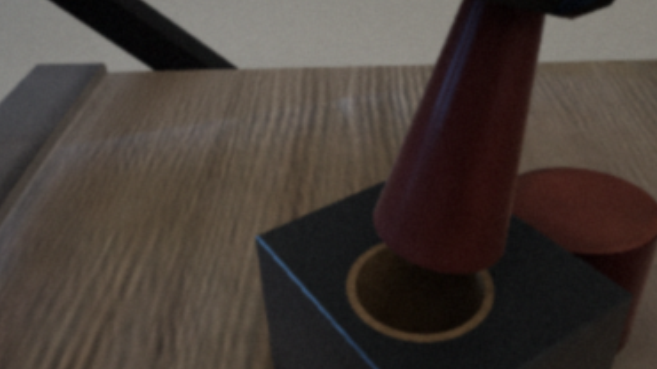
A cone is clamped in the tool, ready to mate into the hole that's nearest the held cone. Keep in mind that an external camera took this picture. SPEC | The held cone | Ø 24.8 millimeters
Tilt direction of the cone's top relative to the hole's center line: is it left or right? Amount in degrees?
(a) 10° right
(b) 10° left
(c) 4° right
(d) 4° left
a
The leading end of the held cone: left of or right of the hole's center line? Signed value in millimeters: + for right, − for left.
3.0
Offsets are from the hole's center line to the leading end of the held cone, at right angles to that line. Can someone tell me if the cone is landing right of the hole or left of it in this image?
It's landing right of it.
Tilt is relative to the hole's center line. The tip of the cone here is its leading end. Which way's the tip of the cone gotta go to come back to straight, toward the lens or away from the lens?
Away
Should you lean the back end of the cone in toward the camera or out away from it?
toward
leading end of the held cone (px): (438, 229)
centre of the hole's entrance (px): (419, 284)
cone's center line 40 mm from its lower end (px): (498, 26)
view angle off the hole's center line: 46°
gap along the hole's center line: 14.4 mm
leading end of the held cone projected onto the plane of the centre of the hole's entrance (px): (435, 285)
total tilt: 11°
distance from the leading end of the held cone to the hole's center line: 3.0 mm
